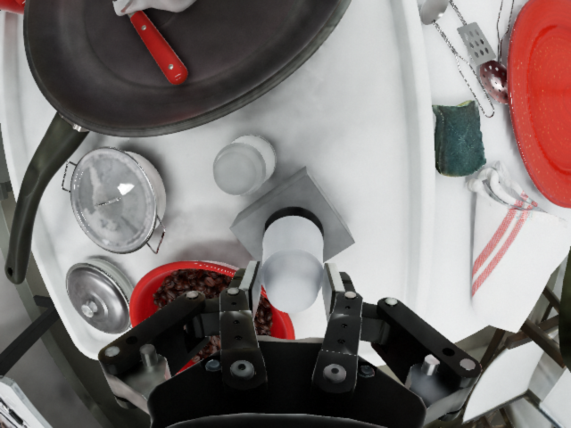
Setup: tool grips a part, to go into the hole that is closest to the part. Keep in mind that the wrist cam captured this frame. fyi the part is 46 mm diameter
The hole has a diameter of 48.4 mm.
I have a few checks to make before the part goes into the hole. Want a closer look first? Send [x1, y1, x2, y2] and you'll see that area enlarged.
[220, 170, 360, 310]
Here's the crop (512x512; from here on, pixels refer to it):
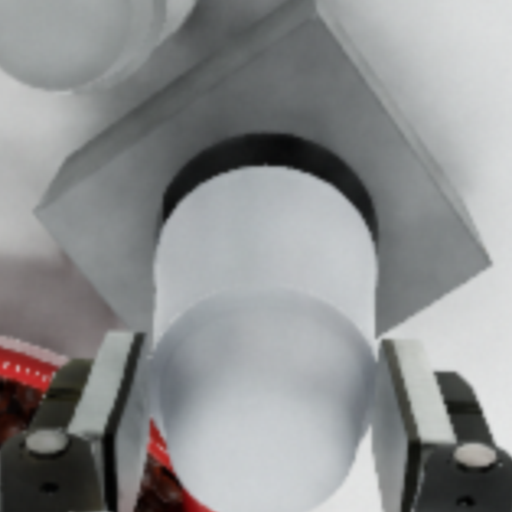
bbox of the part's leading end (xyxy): [155, 165, 375, 366]
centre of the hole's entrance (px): [266, 240]
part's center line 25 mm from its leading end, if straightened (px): [263, 323]
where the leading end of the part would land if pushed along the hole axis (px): [266, 252]
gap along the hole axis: 9 mm
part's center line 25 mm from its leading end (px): [264, 323]
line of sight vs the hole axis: 22°
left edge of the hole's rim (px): [154, 236]
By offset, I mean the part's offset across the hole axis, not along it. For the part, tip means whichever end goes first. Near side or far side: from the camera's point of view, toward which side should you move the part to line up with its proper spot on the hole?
Near side
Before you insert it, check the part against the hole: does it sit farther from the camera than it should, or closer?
Farther
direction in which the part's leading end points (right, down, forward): [0.03, -0.31, 0.95]
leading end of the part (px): [265, 269]
